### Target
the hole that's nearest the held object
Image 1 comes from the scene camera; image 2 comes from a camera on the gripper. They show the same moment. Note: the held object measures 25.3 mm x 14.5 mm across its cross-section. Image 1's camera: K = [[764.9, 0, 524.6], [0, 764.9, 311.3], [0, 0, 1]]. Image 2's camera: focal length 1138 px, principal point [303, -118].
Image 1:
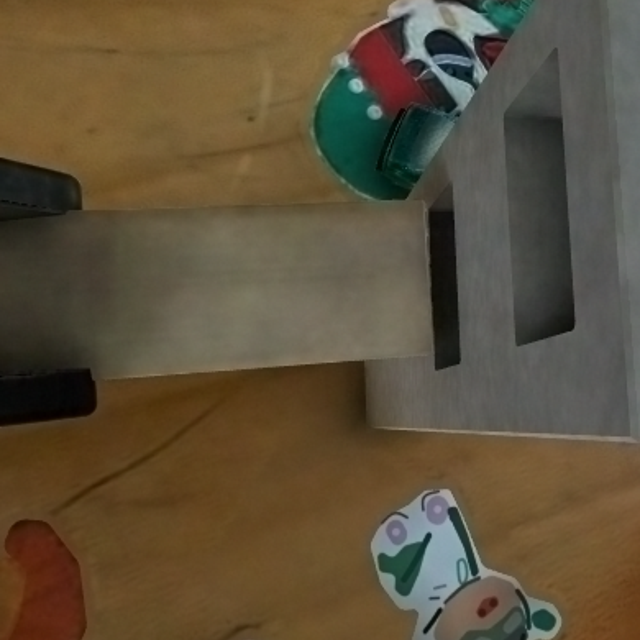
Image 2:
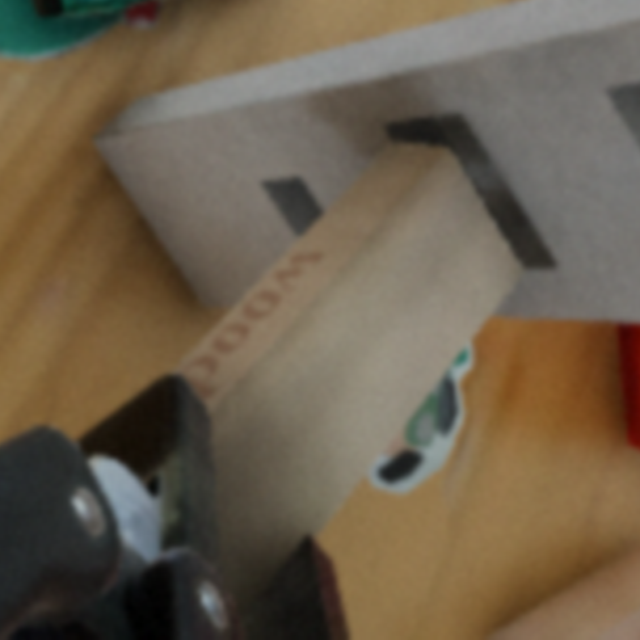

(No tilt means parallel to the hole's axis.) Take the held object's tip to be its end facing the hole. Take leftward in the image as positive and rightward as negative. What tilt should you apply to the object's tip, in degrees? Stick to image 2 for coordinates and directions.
2°
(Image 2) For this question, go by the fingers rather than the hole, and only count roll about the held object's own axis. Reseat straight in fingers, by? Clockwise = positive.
-4°
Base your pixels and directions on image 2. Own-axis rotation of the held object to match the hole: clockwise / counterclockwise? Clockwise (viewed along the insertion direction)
counterclockwise
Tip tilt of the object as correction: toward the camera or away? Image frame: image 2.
As correction, the tip should be tilted 7° away from the camera.
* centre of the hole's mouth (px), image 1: [443, 280]
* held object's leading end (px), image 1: [426, 279]
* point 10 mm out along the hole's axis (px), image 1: [384, 280]
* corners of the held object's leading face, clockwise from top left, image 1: [425, 198], [435, 354], [427, 352], [418, 212]
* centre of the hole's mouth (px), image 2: [467, 193]
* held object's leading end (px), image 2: [457, 204]
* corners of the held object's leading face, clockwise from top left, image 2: [391, 139], [451, 145], [526, 272], [464, 258]
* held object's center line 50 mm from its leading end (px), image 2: [242, 453]
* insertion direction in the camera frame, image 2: [0.61, -0.47, 0.63]
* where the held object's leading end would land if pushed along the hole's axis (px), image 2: [467, 193]
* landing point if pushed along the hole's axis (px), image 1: [443, 279]
